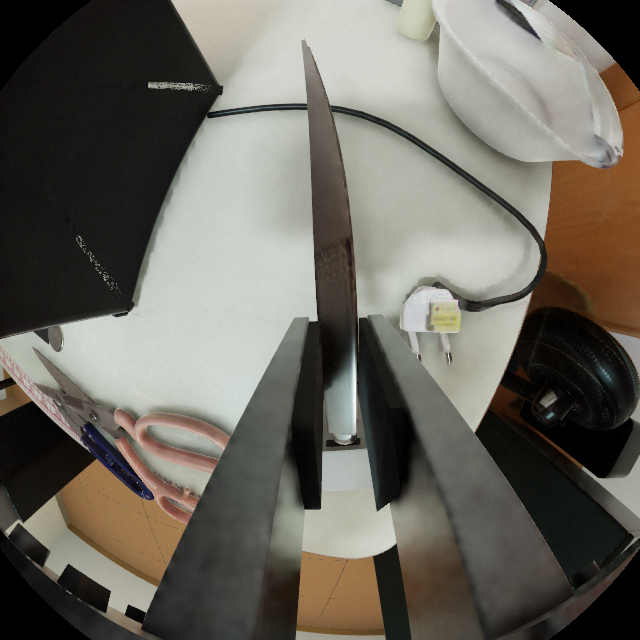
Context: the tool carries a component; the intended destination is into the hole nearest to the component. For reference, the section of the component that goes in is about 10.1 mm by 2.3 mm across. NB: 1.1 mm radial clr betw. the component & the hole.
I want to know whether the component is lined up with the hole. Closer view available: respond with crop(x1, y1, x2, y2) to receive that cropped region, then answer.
crop(270, 360, 410, 500)
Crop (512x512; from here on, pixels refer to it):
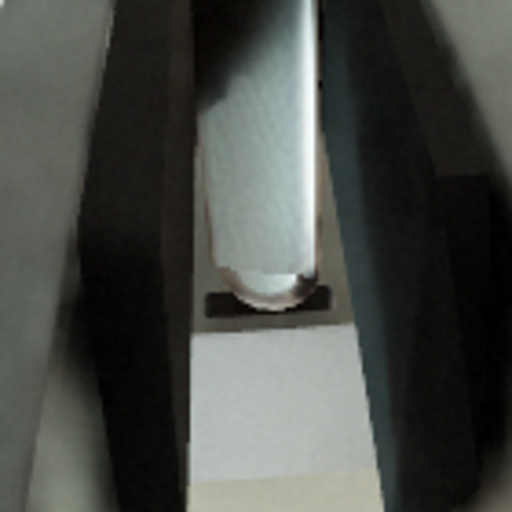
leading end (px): (269, 308)
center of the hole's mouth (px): (268, 301)
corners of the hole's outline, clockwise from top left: (203, 292), (331, 283), (337, 309), (203, 318)
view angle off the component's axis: 56 deg
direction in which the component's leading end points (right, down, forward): [0.08, 0.99, 0.12]
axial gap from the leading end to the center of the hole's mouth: 2.8 mm
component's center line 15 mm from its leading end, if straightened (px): (263, 159)
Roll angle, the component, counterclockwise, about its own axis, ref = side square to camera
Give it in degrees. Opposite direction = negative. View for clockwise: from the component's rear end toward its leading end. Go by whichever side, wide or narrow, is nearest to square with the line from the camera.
-17
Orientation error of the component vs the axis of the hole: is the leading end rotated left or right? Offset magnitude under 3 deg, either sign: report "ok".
ok
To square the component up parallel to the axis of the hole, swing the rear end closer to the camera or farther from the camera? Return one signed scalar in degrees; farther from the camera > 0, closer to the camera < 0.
-1
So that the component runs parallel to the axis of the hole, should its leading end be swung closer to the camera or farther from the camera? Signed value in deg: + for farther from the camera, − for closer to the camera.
1
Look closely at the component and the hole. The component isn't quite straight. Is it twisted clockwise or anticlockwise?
clockwise
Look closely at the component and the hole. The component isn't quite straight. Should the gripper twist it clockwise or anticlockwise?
anticlockwise
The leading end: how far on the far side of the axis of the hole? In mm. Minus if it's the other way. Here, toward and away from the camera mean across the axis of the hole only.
-5.4
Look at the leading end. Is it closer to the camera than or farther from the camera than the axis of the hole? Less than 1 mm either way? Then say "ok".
closer
